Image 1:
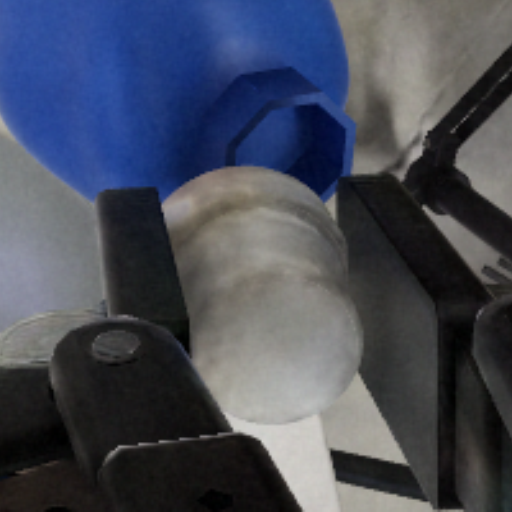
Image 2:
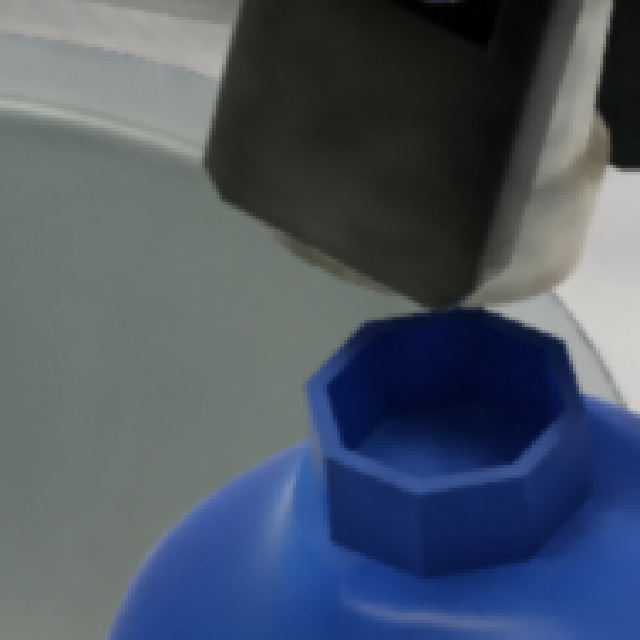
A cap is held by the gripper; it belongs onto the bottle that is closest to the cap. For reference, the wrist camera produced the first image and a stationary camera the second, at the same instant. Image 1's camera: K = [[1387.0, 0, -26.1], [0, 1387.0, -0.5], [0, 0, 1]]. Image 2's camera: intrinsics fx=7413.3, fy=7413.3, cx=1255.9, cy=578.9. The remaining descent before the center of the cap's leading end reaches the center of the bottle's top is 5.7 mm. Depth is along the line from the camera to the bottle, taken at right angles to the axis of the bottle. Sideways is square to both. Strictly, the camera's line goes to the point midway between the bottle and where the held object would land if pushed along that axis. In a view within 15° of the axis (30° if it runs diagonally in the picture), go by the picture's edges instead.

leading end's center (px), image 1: (239, 256)
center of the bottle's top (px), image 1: (291, 161)
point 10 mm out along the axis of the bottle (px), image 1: (332, 199)
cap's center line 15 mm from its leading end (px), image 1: (261, 312)
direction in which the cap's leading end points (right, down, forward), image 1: [0.02, -0.25, 0.97]
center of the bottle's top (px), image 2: (444, 397)
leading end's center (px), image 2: (410, 215)
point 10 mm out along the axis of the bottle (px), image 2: (434, 289)
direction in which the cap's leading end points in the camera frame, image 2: [-0.28, 0.82, 0.50]
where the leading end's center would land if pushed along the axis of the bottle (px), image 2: (416, 275)
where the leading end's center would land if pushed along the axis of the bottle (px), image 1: (219, 233)

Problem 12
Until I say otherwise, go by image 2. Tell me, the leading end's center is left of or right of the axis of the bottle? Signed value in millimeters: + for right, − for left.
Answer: -1.2

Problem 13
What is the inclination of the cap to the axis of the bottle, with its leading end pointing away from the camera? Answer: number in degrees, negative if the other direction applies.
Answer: -10

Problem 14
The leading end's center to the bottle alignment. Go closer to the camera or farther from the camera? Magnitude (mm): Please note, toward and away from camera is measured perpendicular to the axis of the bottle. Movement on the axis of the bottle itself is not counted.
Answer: 13.0 mm closer

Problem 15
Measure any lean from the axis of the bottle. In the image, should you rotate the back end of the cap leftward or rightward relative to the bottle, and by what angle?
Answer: Leftward, 17°

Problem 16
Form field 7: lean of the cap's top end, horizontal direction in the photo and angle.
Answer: Right, 17°
